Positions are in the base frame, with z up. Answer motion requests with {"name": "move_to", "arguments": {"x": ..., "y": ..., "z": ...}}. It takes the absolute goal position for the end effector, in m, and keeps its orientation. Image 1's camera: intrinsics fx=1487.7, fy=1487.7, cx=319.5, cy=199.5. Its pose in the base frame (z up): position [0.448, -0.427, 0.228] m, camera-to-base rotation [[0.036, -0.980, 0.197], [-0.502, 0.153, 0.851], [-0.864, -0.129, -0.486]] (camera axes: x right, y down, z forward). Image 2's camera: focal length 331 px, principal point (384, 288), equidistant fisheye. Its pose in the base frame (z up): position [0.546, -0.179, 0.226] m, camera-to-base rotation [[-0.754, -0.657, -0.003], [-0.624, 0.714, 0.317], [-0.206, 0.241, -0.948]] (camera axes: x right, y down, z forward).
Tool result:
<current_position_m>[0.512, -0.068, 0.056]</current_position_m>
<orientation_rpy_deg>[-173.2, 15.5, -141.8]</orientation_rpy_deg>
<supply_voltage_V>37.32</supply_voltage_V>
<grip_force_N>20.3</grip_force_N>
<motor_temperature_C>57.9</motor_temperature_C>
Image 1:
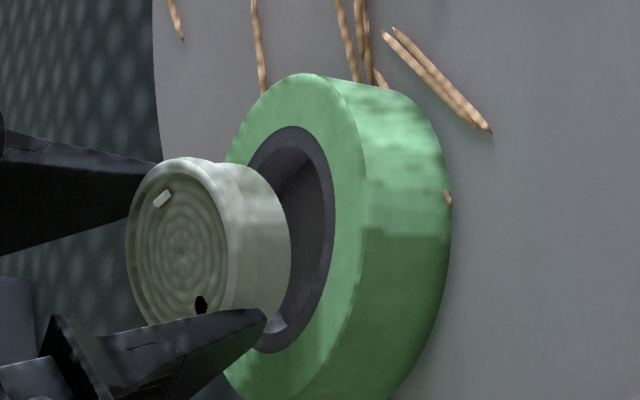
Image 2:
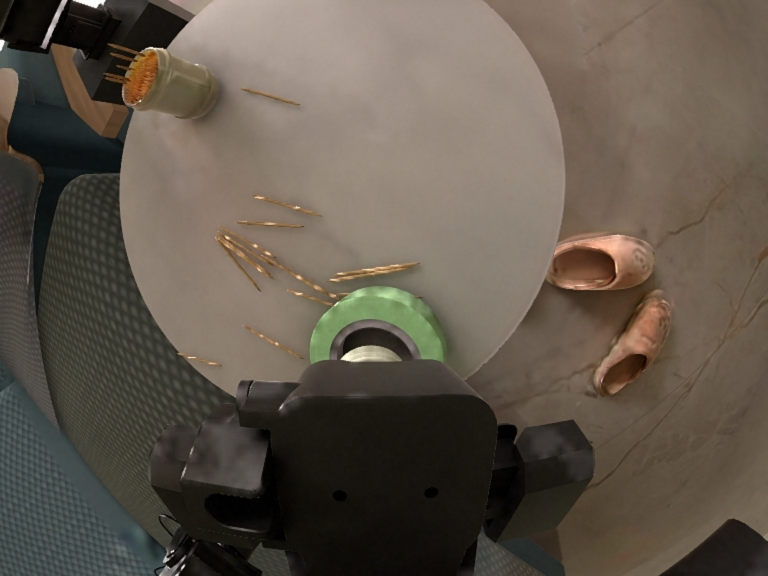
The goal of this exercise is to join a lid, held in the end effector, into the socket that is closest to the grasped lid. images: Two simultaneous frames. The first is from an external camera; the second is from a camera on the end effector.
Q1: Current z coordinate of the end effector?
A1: 0.056

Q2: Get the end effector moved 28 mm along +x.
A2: {"name": "move_to", "arguments": {"x": 0.540, "y": -0.068, "z": 0.056}}

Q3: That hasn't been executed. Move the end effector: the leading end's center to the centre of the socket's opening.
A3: {"name": "move_to", "arguments": {"x": 0.515, "y": -0.072, "z": 0.046}}
